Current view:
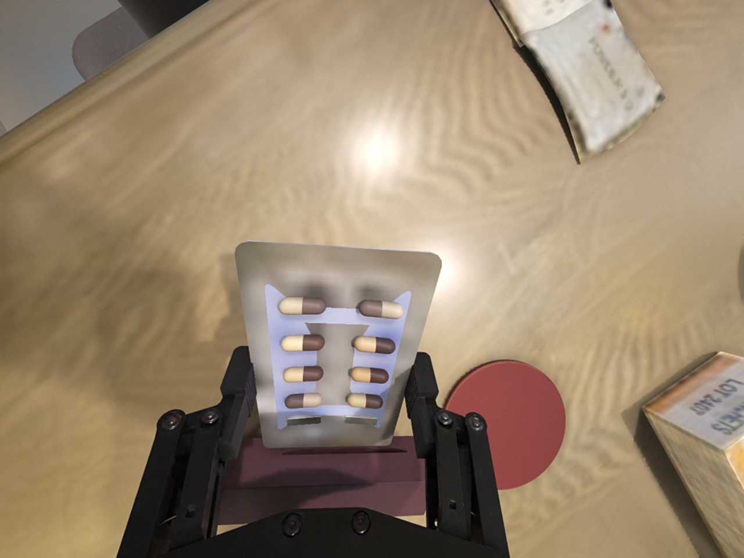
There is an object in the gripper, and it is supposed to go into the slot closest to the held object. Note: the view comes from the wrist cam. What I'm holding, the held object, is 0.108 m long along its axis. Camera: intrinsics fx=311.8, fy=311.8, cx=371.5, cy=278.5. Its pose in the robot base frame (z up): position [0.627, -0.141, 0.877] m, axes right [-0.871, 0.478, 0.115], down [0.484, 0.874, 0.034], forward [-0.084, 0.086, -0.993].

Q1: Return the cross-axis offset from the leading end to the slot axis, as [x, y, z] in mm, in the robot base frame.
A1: [-7.2, 4.7, 0.2]
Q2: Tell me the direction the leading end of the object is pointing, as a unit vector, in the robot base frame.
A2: [0.45, 0.71, -0.54]
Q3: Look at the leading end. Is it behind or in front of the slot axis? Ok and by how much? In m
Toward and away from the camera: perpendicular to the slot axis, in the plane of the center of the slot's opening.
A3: In front, 0.0004 m
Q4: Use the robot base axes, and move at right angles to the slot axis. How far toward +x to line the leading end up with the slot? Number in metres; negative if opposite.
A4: -0.0072
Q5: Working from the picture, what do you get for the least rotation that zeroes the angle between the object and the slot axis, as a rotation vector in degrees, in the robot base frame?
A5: [3, -2, 0]
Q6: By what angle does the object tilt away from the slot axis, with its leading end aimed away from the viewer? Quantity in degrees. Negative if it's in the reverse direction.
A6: 3
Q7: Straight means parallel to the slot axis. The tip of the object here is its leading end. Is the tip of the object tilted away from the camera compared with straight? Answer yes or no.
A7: yes
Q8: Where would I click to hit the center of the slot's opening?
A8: [346, 451]
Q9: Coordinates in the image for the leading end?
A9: [328, 446]
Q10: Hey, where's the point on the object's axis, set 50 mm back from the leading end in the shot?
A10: [333, 379]
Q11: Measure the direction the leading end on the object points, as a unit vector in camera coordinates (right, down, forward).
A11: [-0.12, 0.82, 0.56]
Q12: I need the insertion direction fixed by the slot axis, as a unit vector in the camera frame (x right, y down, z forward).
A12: [-0.12, 0.85, 0.52]
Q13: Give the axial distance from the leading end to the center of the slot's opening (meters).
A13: 0.0031 m
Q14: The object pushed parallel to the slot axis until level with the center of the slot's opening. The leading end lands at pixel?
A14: [328, 450]
